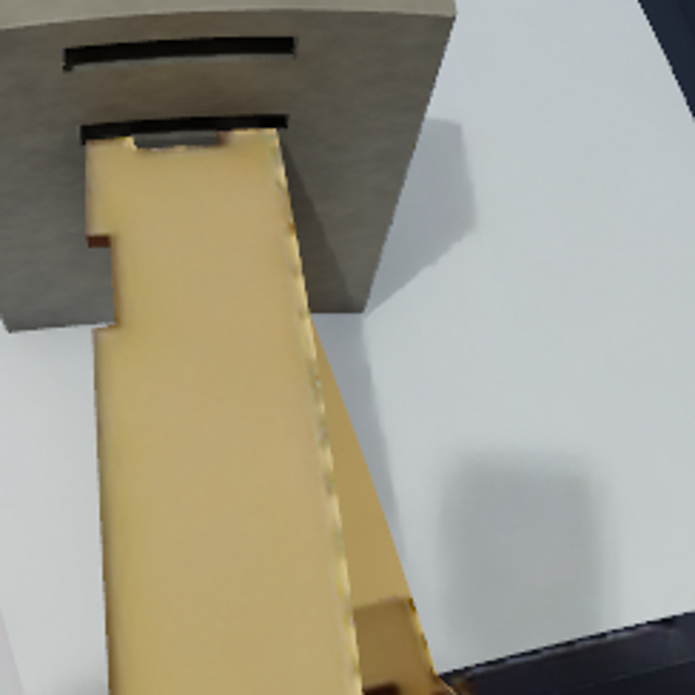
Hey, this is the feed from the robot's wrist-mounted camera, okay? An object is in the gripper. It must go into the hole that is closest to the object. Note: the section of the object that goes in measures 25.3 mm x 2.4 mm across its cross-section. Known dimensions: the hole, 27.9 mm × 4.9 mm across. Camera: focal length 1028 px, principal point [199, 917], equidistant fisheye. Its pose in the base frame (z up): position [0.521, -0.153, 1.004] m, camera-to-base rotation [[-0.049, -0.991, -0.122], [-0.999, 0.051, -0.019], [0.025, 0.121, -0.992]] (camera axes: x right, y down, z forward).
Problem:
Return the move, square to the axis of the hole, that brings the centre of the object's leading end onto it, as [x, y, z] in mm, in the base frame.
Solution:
[0.0, -0.3, 0.4]
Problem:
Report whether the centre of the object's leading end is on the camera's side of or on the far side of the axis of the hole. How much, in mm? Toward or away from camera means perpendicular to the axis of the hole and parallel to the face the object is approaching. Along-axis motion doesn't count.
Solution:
0 mm
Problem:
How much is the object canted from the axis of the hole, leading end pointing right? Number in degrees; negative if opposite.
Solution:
-1
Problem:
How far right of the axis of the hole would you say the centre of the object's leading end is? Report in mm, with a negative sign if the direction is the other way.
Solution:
0
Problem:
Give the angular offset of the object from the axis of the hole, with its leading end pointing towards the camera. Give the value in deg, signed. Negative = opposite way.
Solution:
-12
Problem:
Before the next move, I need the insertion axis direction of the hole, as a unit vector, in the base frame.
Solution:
[1.00, 0.00, 0.00]
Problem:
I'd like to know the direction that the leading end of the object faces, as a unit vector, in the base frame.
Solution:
[0.98, 0.01, -0.21]
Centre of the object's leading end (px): [181, 138]
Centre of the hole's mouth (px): [183, 127]
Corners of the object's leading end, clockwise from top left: [86, 140], [276, 127], [275, 139], [88, 152]
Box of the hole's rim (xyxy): [75, 114, 290, 145]
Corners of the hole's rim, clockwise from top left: [75, 125], [290, 114], [288, 134], [80, 145]
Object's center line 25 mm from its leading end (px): [193, 267]
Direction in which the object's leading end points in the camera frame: [-0.07, -0.99, 0.09]
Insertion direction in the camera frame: [-0.05, -0.99, -0.12]
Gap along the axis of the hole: 2 mm
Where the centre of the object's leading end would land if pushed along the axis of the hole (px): [181, 129]
